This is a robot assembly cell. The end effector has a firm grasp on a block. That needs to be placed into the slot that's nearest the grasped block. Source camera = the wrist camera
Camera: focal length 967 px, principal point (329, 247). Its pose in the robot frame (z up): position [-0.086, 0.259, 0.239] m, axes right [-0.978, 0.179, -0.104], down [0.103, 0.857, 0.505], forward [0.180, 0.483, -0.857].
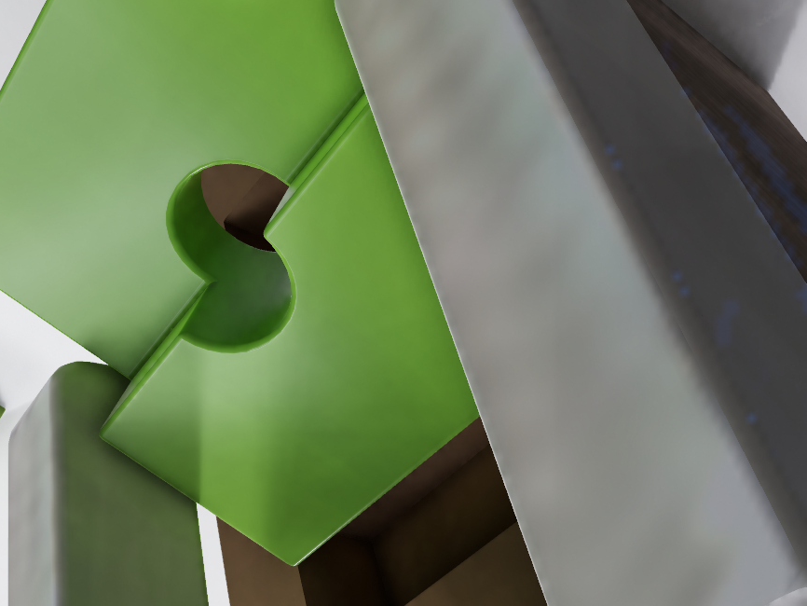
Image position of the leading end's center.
(455, 388)
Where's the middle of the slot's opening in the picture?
(451, 469)
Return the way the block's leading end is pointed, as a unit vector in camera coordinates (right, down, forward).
[0.80, 0.59, 0.14]
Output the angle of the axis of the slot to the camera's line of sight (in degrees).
45 deg
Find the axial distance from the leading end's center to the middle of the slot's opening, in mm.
9.8 mm
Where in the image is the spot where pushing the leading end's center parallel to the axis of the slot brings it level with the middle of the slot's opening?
(510, 408)
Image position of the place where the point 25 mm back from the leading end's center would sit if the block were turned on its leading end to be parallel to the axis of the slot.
(283, 326)
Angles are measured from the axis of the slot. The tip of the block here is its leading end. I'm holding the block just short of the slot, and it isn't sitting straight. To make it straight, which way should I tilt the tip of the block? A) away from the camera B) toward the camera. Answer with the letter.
A
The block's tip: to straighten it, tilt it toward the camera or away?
Away, by 24°.
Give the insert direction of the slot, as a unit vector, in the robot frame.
[-0.61, 0.69, -0.40]
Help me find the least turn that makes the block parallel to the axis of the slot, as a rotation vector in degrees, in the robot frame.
[-21, -20, -3]
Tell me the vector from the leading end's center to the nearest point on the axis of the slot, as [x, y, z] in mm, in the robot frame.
[8.1, 7.9, 1.4]
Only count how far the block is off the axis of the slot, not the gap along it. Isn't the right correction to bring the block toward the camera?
No
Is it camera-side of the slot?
Yes.
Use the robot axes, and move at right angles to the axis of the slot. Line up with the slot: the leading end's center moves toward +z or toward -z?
+z
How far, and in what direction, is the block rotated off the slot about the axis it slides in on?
6 degrees clockwise
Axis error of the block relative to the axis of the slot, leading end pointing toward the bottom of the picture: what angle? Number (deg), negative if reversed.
17
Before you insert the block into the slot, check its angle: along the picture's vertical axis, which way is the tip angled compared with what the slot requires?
Down
